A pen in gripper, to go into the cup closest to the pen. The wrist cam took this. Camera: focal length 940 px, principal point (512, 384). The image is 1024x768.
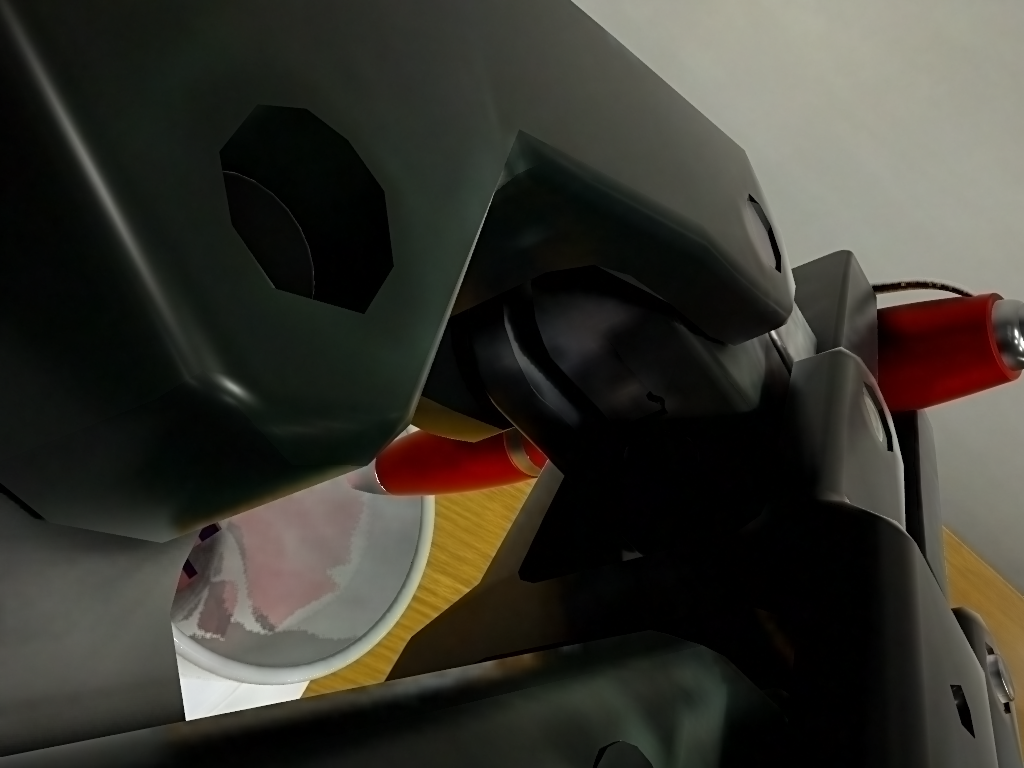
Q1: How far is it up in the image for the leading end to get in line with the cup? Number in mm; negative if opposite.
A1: 0
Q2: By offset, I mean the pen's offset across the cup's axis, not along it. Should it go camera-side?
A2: No.
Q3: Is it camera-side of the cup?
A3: Yes.
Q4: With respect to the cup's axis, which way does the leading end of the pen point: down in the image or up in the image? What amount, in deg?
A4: up, 1°
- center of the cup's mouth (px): (292, 491)
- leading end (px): (353, 478)
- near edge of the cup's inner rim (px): (123, 533)
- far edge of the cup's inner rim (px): (422, 459)
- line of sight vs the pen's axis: 35°
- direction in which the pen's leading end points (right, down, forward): [-0.68, 0.19, 0.71]
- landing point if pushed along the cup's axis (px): (248, 504)
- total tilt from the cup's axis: 1°
